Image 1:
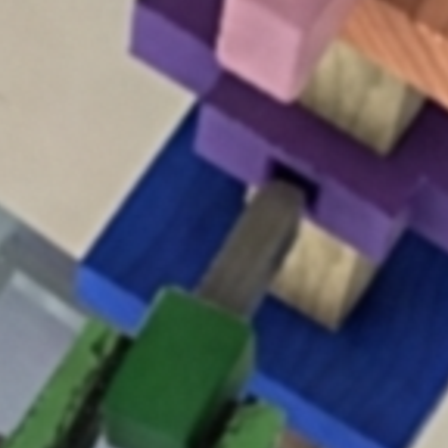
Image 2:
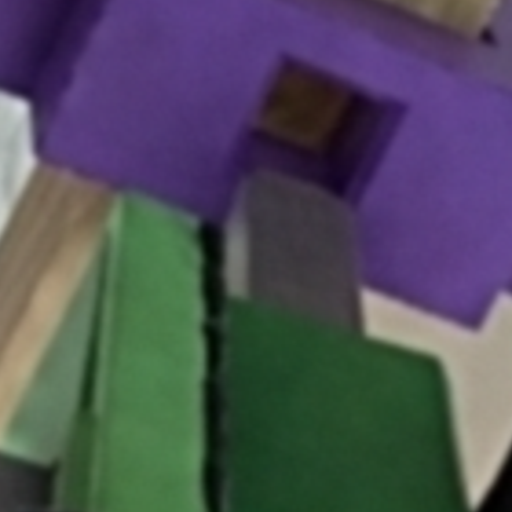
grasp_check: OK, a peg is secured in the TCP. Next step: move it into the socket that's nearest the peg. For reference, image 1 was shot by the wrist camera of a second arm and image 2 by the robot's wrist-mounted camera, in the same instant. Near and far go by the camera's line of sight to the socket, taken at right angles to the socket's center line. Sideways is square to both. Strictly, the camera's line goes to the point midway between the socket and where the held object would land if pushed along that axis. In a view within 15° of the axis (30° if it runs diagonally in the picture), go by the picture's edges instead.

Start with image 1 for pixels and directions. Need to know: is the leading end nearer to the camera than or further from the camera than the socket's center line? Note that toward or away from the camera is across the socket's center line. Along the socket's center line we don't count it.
Nearer

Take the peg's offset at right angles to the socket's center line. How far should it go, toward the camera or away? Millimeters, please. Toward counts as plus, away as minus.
-4 mm
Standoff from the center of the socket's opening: 0.3 cm
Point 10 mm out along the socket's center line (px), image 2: x=330, y=204
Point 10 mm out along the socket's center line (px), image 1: x=261, y=230
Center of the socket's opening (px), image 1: x=292, y=184
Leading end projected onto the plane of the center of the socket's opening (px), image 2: x=274, y=186
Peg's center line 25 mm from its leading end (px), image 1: x=220, y=310

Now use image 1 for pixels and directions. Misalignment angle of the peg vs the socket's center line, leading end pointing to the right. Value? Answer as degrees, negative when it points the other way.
-3.6

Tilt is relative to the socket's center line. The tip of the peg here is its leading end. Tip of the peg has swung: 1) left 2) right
1

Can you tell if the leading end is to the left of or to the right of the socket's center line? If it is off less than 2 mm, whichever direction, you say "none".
none

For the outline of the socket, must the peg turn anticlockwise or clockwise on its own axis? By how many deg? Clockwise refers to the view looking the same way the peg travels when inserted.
7.2° clockwise

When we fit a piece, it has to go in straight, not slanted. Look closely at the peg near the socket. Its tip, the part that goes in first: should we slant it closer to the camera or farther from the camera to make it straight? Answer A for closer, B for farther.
A

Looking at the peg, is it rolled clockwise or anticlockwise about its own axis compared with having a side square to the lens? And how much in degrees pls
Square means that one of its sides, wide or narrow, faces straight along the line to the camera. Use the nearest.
Unclear from this view: probably between 5.0° clockwise and 25.0° anticlockwise. I'd look again from closer, or from another side.
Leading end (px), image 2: x=279, y=208
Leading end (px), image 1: x=290, y=191
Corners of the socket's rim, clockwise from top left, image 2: x=282, y=60, x=399, y=108, x=342, y=220, x=225, y=173
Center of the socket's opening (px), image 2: x=312, y=141

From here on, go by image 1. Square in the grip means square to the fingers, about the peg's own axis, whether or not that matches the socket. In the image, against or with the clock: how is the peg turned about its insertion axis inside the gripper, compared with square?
against the clock

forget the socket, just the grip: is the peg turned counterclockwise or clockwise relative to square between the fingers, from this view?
counterclockwise
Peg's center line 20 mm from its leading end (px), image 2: x=286, y=357
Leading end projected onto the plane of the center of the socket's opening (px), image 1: x=300, y=176
